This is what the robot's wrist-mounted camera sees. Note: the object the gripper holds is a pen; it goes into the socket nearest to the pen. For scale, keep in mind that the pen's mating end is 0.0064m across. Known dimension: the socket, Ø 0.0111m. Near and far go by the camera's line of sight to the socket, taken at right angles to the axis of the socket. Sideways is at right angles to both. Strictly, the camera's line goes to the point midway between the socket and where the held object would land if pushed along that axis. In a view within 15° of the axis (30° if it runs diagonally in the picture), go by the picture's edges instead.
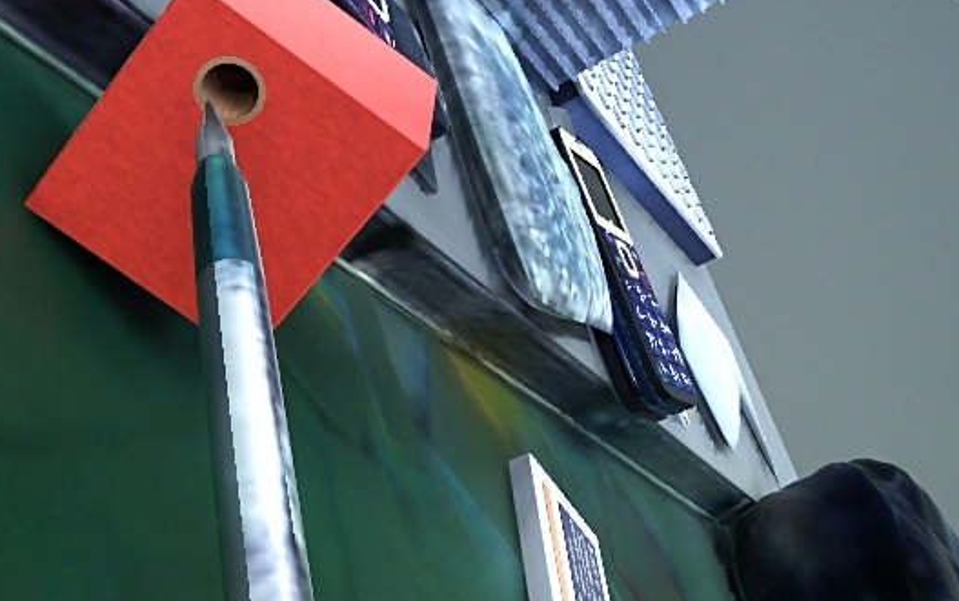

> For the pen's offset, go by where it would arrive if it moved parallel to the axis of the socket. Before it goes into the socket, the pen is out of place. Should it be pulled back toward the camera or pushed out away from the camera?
Pushed out
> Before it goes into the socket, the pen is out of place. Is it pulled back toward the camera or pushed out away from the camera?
Pulled back
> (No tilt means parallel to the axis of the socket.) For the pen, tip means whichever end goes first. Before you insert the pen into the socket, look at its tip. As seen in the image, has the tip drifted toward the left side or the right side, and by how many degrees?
The left side, 17 degrees
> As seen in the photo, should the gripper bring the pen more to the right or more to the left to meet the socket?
It should bring it more to the right.
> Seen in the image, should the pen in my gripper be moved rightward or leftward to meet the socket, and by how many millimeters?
Rightward, 2.7 mm
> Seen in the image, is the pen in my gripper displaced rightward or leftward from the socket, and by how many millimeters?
Leftward, 2.7 mm
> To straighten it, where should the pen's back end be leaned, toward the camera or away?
It should be leaned toward the camera.
